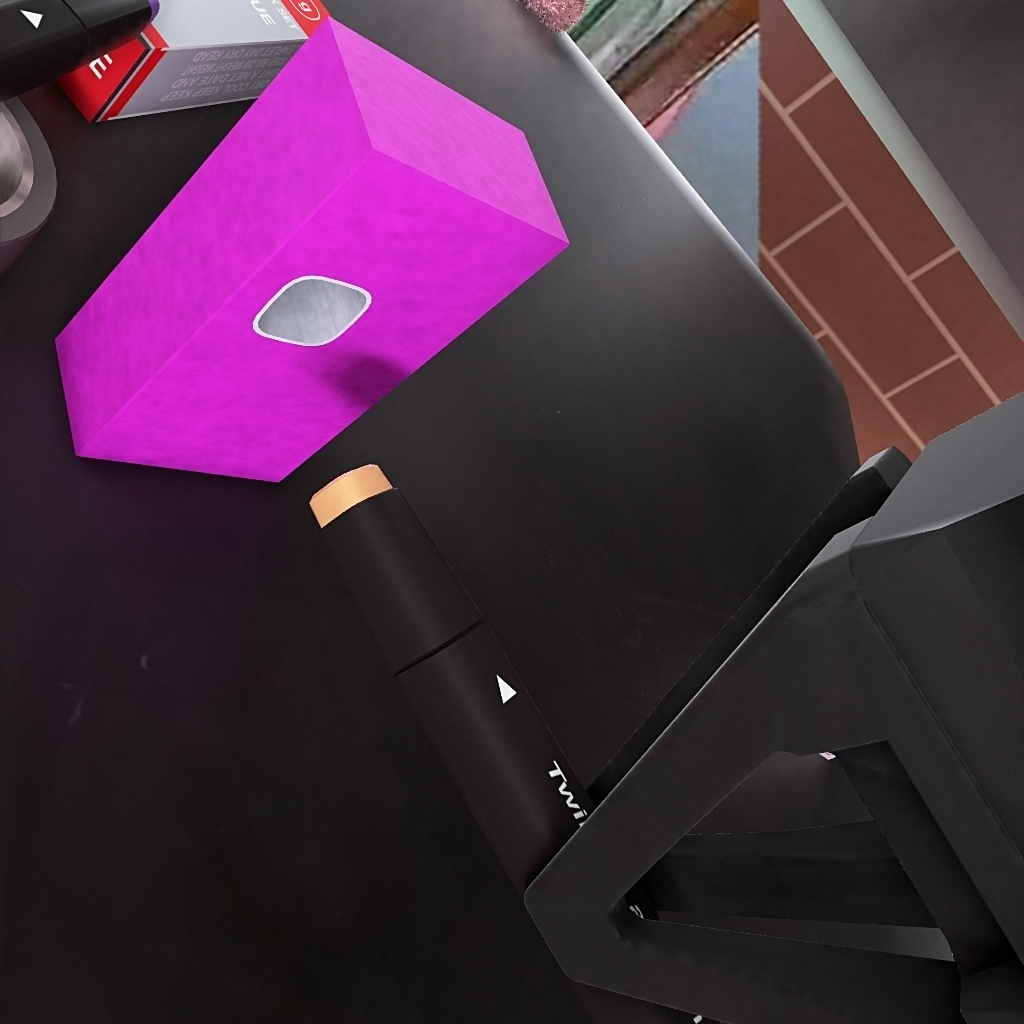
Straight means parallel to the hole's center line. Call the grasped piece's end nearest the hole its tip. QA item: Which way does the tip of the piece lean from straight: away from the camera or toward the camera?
The tip leans 16° toward the camera.

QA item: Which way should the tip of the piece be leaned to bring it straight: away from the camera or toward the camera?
The tip should be leaned 16° away from the camera.

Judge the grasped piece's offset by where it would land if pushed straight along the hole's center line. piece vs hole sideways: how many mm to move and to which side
3.1 mm, right

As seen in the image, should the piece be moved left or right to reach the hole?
Right

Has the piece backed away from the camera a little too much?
No

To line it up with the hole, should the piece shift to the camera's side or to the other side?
the other side

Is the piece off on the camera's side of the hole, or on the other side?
the camera's side

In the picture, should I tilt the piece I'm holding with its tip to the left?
No

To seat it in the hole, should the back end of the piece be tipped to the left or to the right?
left
